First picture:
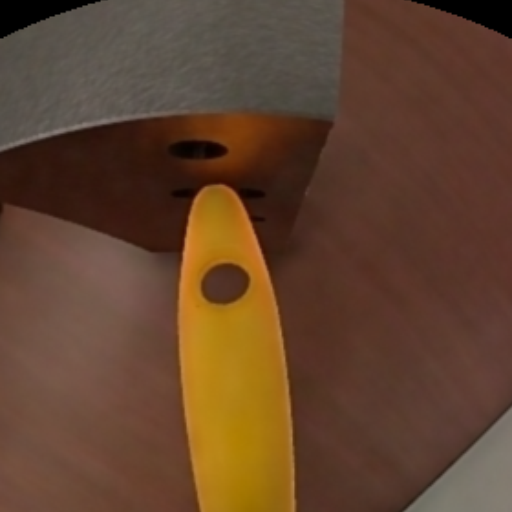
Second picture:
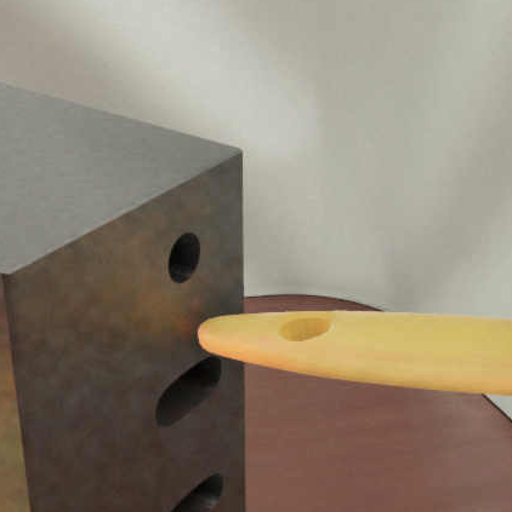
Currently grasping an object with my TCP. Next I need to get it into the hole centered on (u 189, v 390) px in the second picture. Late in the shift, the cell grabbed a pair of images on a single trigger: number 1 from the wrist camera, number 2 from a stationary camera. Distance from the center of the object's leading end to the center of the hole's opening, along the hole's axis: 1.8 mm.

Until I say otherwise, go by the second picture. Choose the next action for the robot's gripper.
Tilt the object's back end 12.9° down in the image and 2.0° toward the camera, pivoting on its leading end. Move the object 9 mm down in the image and 6 mm away from the camera. Then slide it straight in.
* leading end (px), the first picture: (214, 186)
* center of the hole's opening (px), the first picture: (217, 193)
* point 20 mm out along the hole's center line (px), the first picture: (210, 293)
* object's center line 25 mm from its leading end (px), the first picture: (229, 330)
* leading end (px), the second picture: (200, 333)
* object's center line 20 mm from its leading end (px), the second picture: (323, 342)
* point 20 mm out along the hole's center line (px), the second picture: (299, 429)
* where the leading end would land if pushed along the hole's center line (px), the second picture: (190, 329)
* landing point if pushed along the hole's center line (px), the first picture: (215, 176)
